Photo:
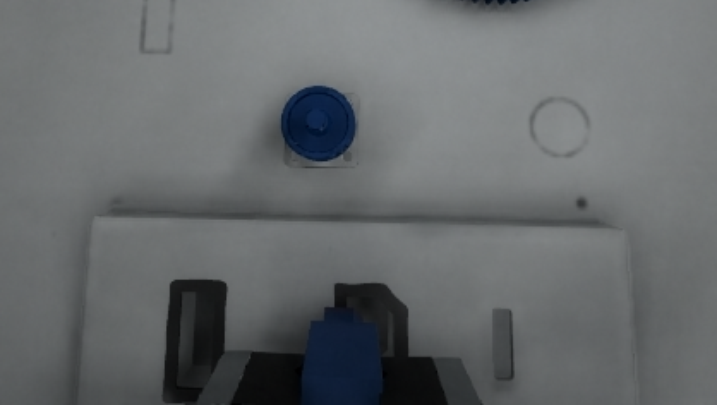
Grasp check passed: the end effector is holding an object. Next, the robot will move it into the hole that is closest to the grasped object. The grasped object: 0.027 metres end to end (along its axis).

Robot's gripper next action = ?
Swing the object's back end 7° nearer to the camera, pivoting on its leading end. Move the object 5.7 mm to the right. Then push it straight in.
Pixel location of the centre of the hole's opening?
(370, 343)
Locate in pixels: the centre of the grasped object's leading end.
(343, 348)
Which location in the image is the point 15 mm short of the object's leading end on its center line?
(341, 396)
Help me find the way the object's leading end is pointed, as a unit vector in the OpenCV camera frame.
[0.04, 0.00, 1.00]
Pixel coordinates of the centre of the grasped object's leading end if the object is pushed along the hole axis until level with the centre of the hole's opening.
(343, 345)
